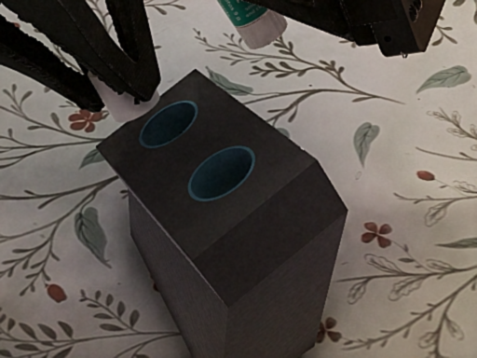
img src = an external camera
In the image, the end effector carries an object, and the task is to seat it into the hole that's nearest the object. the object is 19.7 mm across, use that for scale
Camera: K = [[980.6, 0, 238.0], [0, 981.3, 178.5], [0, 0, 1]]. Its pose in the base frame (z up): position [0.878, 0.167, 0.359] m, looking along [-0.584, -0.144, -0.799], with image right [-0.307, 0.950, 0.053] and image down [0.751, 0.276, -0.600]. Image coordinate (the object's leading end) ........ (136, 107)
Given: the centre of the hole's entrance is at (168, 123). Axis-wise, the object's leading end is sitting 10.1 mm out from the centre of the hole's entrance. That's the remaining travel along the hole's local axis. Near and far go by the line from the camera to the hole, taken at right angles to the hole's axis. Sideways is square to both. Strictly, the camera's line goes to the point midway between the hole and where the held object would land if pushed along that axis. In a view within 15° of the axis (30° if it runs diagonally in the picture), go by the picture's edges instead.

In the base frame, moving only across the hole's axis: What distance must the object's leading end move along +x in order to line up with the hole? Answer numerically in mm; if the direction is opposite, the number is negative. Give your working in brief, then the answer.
Move right ≈ 6.1 mm, along [-0.71, 0.60, 0.37]
Move to the far side ≈ -6.5 mm, along [-0.71, -0.57, -0.42]
x: 6.1 × -0.71 + -6.5 × -0.71 = 0.3 mm
So: 0.3
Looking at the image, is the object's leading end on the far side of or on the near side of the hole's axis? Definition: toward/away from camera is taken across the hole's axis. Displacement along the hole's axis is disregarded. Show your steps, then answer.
Leading end at (136, 107), hole at (168, 123)
Gap along the axis ≈ 10.1 mm
Pushed straight in, it lands at (150, 126)
Its miss has a component of 8.1 px to the far side
Scale that way ≈ 1.25 px/mm
Offset = 8.1 / 1.25 = 6.5 mm
So: far side
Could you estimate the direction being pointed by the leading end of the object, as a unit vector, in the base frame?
[0.19, 0.54, -0.82]
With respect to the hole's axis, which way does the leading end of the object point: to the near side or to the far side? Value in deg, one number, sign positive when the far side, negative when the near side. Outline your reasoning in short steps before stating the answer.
Leading end at (136, 107)
10 mm back along its center line: (124, 85)
If it were straight, that would be at (122, 87)
The difference has a component of 1.1 px to the far side
At about 1.16 px/mm, that's 1.1 / 1.16 = 0.9 mm
Its rear end leans asin(0.9 / 10) = 5° that way, so its leading end points to the near side
So: -5
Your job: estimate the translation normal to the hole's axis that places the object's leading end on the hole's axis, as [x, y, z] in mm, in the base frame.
[0.3, 7.3, 5.0]
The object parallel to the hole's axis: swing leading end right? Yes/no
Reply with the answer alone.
yes
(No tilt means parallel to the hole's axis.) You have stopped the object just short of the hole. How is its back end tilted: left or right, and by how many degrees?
Right, 6°
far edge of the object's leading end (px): (131, 100)
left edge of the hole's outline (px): (142, 142)
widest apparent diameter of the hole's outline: 62 px
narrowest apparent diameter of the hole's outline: 30 px
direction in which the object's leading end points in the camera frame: [0.42, 0.78, 0.46]
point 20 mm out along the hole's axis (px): (140, 84)
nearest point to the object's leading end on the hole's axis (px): (154, 104)
